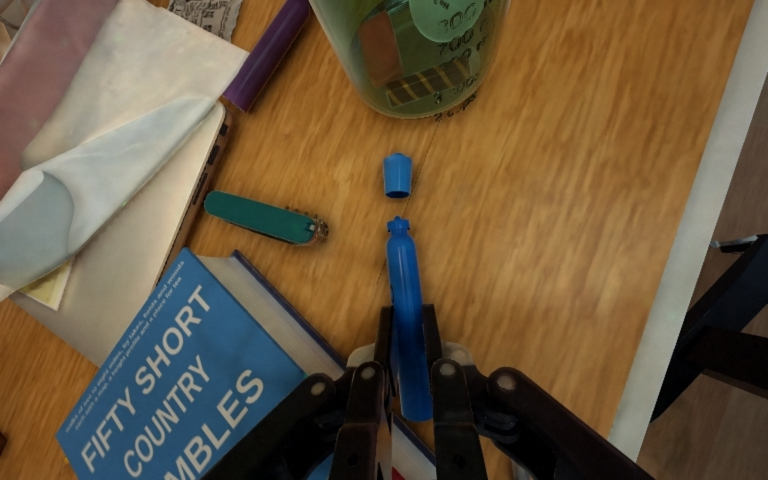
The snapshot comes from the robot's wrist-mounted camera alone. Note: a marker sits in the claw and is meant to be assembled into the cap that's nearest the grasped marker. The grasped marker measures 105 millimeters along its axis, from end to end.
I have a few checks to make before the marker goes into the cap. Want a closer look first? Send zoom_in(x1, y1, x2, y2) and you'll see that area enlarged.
zoom_in(330, 140, 490, 300)
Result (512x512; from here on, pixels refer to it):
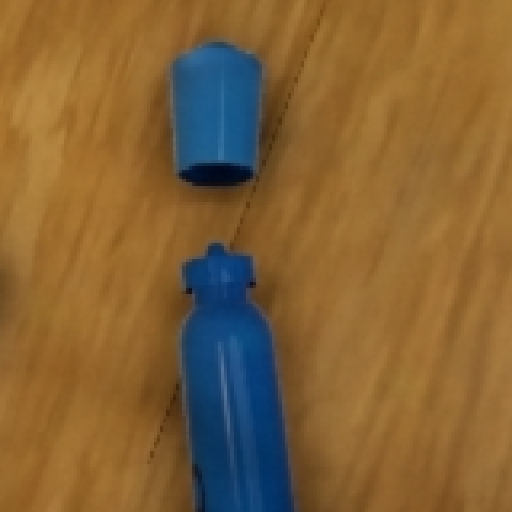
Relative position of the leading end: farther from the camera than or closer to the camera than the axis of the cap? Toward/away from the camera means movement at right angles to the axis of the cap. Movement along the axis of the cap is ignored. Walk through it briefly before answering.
Leading end at (215, 242), cap at (216, 175)
Gap along the axis ≈ 14.8 mm
Pushed straight in, it lands at (215, 162)
Its miss has a component of 13.1 px closer to the camera
Scale that way ≈ 1.69 px/mm
Offset = 13.1 / 1.69 = 7.8 mm
=> closer
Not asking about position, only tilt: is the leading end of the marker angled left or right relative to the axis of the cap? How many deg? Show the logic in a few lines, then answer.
Leading end at (215, 242)
30 mm back along its center line: (234, 410)
If it were straight, that would be at (214, 411)
The difference has a component of 19.9 px right
At about 5.76 px/mm, that's 19.9 / 5.76 = 3.5 mm
Its back end leans asin(3.5 / 30) = 7° that way, so its leading end points left
=> 7 degrees left
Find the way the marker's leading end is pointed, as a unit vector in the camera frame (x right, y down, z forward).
[-0.11, -0.99, 0.11]
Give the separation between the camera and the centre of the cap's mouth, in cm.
15.7 cm
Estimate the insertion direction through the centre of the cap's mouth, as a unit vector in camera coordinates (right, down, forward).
[0.01, -0.99, 0.13]
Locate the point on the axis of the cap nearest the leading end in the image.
(215, 251)
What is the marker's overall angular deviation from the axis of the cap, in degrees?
7
